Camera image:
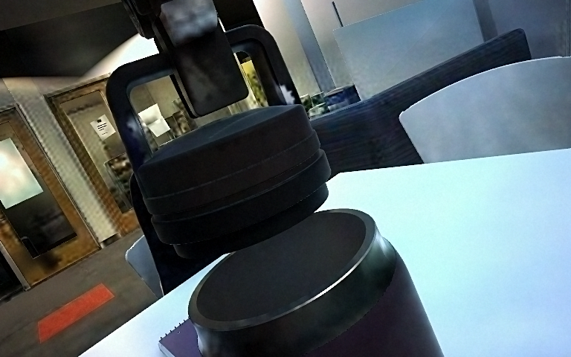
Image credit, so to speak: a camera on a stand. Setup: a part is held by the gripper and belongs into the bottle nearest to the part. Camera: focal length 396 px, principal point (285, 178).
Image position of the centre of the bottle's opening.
(279, 258)
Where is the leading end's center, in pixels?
(252, 216)
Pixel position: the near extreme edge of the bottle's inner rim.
(301, 299)
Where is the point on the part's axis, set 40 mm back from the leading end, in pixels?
(217, 130)
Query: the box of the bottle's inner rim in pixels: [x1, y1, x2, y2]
[196, 212, 365, 321]
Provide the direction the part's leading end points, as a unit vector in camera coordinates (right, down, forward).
[0.34, 0.92, 0.21]
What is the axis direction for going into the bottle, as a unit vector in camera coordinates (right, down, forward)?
[0.41, 0.88, 0.22]
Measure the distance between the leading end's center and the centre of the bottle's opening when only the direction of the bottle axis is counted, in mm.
13 mm
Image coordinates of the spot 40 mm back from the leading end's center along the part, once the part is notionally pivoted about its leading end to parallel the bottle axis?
(210, 133)
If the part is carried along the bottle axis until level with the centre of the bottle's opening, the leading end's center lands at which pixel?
(265, 242)
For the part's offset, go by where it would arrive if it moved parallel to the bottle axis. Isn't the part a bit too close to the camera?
No
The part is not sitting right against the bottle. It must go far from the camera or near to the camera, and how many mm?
Near to the camera, by 23 mm.
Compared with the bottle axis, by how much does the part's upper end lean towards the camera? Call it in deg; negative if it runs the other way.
0
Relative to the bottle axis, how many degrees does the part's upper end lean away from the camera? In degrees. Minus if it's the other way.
0
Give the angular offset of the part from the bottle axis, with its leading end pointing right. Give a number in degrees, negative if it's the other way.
-4
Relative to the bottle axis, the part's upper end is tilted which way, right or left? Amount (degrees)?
right, 4°
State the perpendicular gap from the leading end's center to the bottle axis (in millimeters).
23 mm
